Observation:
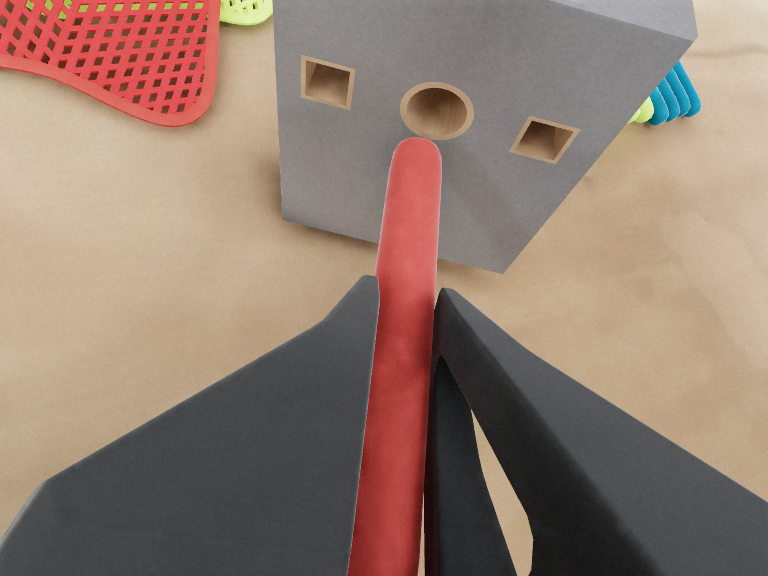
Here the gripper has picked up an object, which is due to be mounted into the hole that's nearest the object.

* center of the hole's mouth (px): (436, 112)
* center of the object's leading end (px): (417, 152)
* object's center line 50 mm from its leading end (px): (400, 331)
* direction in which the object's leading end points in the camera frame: [0.10, -0.87, 0.47]
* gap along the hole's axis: 14.6 mm
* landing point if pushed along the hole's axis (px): (425, 111)
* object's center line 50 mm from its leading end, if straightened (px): (380, 330)
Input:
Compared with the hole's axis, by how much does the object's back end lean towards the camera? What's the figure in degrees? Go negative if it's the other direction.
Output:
2
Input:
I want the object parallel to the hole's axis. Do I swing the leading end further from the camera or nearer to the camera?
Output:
nearer
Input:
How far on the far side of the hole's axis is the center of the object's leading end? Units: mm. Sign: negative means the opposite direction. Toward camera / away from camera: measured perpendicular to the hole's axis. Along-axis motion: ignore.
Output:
0.3
